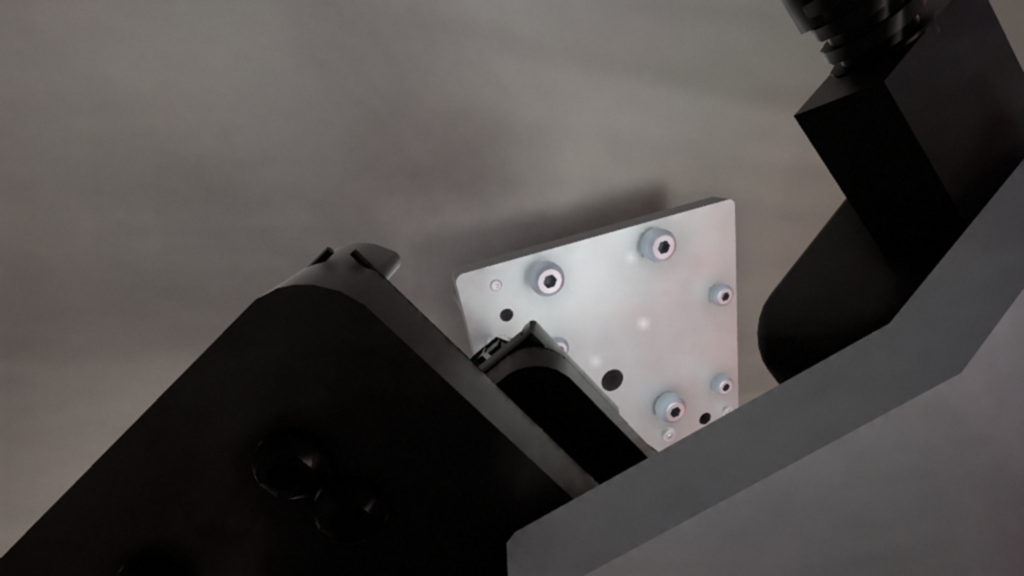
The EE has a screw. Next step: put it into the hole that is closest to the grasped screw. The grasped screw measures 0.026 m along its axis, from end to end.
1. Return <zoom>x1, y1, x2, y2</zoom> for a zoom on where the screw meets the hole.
<zoom>450, 290, 550, 390</zoom>
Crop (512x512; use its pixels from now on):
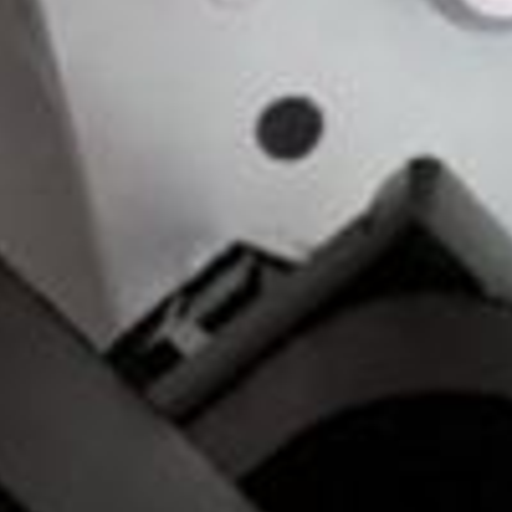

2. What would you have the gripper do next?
Swing the screw's back end 6° right and 10° down in the image, pivoting on its leading end. Move the screw 6 mm right and 9 mm up in the image. Then slide it straight in.

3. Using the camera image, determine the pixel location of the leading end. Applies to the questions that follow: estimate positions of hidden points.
(216, 257)

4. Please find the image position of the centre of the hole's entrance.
(290, 128)

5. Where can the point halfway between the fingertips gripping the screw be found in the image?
(250, 354)

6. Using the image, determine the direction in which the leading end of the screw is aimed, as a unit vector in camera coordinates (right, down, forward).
[-0.18, -0.15, 0.97]

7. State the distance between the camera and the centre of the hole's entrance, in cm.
16.4 cm

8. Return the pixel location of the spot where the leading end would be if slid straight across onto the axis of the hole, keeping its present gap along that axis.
(295, 135)

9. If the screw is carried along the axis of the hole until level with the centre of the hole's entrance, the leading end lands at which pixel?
(211, 249)
